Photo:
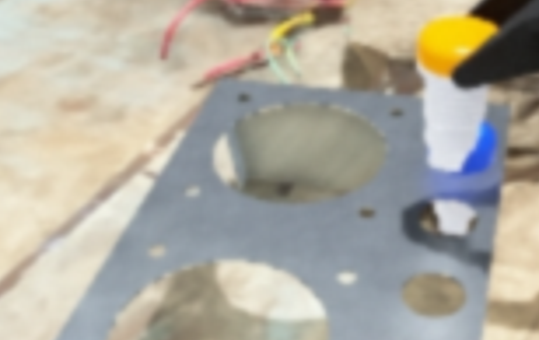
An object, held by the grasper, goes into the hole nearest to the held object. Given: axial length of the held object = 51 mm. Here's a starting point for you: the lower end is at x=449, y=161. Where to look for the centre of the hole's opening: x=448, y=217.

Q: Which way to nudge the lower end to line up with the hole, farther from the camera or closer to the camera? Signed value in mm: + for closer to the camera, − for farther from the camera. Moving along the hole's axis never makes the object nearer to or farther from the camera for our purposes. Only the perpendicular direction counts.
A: 0.4
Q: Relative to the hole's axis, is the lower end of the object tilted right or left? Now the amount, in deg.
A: 1 degree left
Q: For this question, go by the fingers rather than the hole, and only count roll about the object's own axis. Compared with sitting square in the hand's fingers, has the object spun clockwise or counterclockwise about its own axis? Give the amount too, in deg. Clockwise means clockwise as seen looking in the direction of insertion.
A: Hard to tell from this view: somewhere between 30 degrees clockwise and 3 degrees counterclockwise. I'd look again from closer, or from another side.
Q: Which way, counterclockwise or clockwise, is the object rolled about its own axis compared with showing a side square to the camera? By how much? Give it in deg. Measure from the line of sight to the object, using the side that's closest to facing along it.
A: Unclear from this view: somewhere between 40 degrees clockwise and 7 degrees clockwise. I'd look again from closer, or from another side.
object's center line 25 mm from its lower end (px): x=455, y=99
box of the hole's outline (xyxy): [419, 199, 477, 236]
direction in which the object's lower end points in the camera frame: [0.02, 0.74, 0.67]
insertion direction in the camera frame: [0.03, 0.75, 0.66]
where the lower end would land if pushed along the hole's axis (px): x=444, y=216
